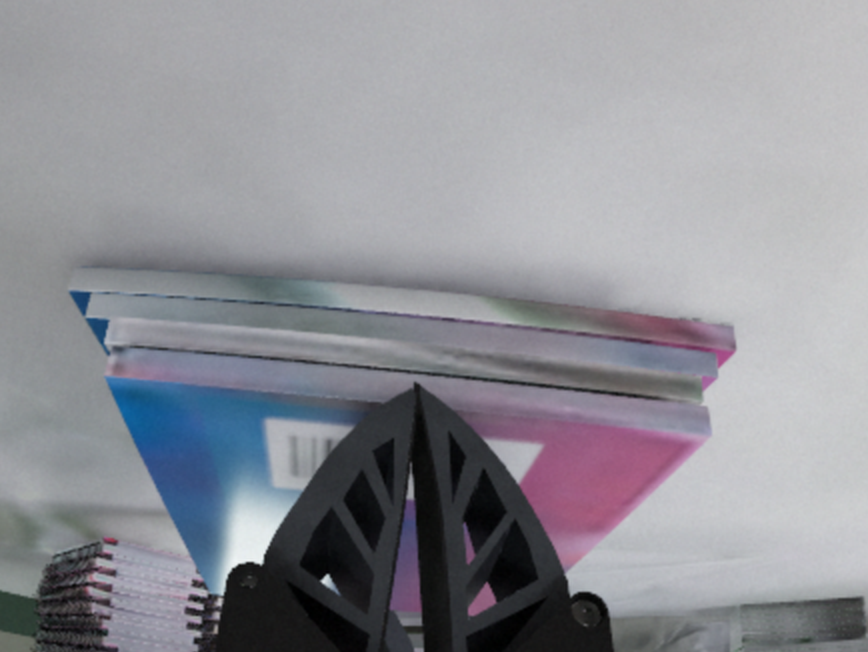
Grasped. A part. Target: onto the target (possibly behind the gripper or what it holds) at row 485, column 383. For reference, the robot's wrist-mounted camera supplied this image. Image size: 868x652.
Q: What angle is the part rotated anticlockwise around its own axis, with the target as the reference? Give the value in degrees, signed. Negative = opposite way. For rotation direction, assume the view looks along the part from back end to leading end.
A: -1
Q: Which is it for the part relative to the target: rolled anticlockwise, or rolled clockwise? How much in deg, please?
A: 1° clockwise
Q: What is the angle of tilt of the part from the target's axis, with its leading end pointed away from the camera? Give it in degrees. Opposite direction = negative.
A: 6
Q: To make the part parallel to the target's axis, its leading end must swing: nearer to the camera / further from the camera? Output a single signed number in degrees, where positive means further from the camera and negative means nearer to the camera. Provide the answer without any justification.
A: -6
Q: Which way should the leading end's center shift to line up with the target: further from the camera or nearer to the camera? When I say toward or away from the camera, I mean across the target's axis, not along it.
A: further
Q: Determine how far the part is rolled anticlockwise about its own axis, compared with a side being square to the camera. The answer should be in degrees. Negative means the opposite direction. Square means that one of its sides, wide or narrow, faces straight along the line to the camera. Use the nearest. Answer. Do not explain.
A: -4
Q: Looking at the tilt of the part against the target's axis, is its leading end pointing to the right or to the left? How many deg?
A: 1° left
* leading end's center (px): (383, 521)
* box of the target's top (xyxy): [102, 341, 705, 553]
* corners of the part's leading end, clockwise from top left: (111, 345), (708, 406), (515, 601), (212, 577)
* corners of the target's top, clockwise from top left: (102, 341), (705, 401), (524, 553), (213, 527)
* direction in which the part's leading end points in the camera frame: [0.03, -0.89, 0.45]
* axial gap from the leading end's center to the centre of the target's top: 16.2 mm
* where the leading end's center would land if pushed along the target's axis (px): (386, 475)
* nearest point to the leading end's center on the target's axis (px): (380, 528)
